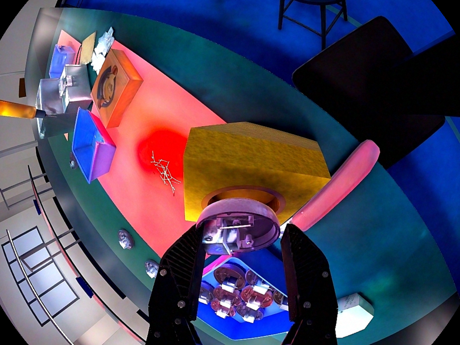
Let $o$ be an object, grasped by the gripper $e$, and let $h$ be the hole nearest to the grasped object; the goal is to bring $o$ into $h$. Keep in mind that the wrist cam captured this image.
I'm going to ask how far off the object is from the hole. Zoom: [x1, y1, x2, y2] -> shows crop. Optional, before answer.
[170, 160, 330, 320]
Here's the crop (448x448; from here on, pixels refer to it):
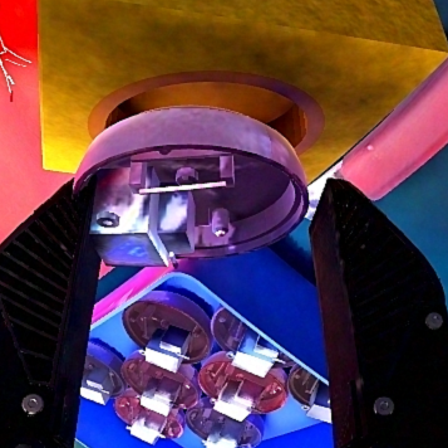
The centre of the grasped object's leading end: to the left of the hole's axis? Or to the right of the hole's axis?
Left
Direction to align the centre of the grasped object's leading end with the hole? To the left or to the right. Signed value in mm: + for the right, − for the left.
4.6
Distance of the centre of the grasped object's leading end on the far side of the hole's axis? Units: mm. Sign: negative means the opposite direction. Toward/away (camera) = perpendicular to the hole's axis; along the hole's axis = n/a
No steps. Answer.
-10.8
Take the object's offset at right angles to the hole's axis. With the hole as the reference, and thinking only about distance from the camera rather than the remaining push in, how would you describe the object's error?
Closer to the camera than the target
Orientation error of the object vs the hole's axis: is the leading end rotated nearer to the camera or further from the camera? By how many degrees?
11 degrees further
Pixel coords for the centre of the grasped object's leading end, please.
[191, 164]
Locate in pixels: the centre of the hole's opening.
[206, 135]
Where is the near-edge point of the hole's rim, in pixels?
[207, 81]
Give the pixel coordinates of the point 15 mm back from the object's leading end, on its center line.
[190, 210]
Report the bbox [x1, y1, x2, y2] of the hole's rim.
[104, 82, 307, 172]
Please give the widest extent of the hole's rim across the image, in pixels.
203
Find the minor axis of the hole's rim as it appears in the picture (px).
90
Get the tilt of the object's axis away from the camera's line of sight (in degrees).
56
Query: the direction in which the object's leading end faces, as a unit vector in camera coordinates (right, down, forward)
[0.05, -0.67, 0.74]
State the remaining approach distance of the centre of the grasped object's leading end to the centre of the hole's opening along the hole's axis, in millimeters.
14.7 mm
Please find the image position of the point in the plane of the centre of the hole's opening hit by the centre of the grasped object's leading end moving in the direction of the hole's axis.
[191, 119]
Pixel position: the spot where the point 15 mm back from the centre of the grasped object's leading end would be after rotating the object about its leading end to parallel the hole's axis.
[191, 214]
